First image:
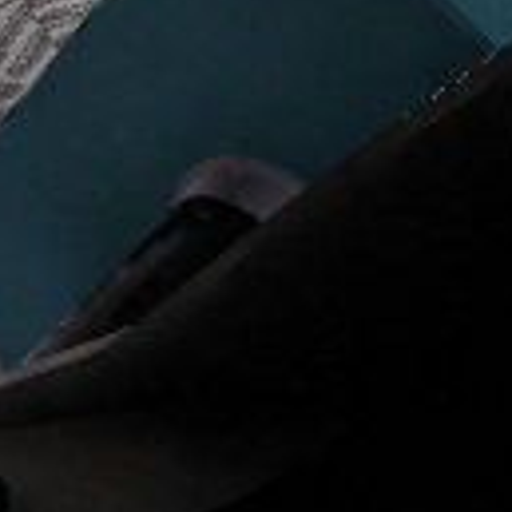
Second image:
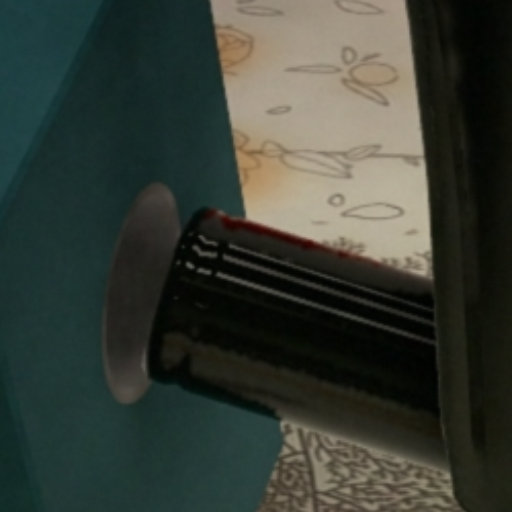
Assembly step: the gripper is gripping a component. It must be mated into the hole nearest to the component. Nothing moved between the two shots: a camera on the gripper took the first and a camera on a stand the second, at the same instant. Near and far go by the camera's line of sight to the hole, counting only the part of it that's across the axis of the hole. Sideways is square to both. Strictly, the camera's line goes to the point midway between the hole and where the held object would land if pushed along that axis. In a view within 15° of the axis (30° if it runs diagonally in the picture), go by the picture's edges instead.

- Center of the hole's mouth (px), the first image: [268, 258]
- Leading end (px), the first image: [257, 265]
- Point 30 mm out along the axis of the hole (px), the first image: [78, 478]
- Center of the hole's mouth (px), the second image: [142, 293]
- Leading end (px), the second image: [168, 290]
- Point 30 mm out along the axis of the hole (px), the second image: [426, 338]
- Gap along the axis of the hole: 3 mm
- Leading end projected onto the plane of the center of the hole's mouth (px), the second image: [138, 285]
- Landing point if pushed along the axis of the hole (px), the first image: [274, 246]
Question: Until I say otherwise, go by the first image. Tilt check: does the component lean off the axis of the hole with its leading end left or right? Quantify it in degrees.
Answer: Right, 1°
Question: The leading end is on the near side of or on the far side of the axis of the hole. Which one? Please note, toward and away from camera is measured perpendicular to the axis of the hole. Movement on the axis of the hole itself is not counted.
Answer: Near side
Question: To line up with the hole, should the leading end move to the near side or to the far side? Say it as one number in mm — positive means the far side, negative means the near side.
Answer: 2
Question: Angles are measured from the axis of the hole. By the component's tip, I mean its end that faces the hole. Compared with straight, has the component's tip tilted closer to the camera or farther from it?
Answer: Closer to the camera.
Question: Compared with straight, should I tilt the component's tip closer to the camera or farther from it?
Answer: Farther from the camera.
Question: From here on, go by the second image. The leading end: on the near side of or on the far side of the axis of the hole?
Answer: Near side
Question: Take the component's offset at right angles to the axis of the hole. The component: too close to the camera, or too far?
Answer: Too close
